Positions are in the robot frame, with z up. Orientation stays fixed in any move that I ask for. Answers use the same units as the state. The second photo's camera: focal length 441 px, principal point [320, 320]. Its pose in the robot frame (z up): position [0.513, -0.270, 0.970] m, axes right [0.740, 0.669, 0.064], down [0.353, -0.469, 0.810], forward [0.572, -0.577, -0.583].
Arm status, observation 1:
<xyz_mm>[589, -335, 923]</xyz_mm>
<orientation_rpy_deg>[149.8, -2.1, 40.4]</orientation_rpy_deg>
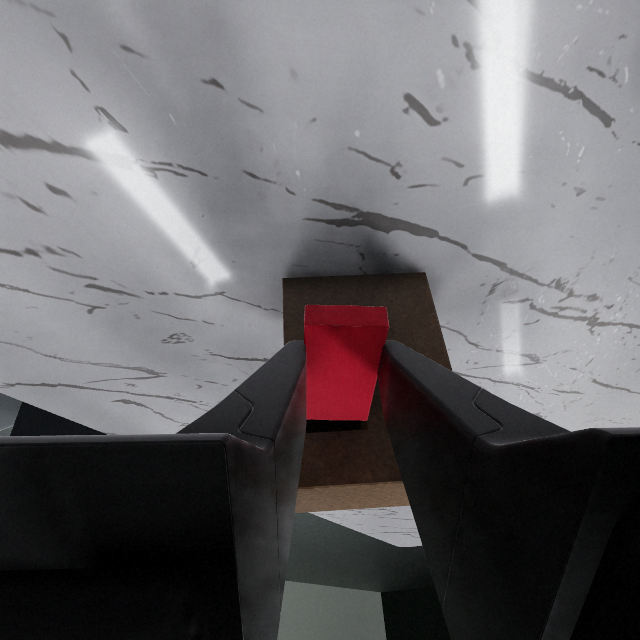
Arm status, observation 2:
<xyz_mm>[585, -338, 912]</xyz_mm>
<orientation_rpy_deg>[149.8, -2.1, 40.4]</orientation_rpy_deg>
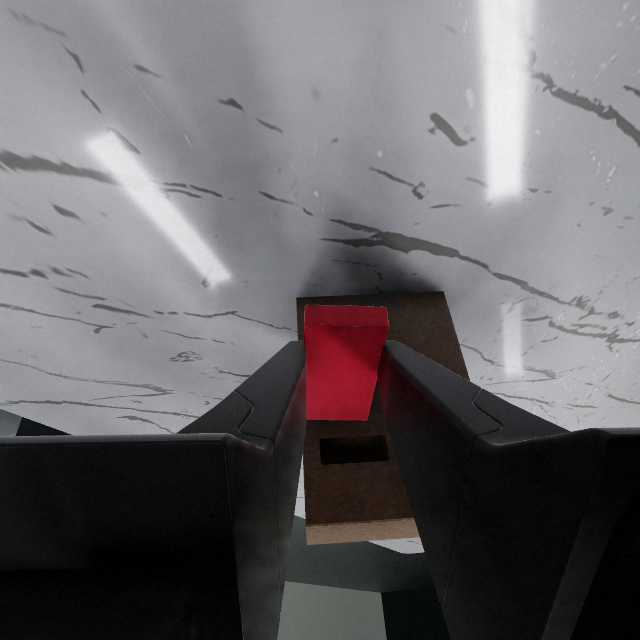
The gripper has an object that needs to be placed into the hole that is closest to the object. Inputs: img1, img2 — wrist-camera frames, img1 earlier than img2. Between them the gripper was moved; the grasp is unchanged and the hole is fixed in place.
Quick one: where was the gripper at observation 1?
[589, -335, 923]
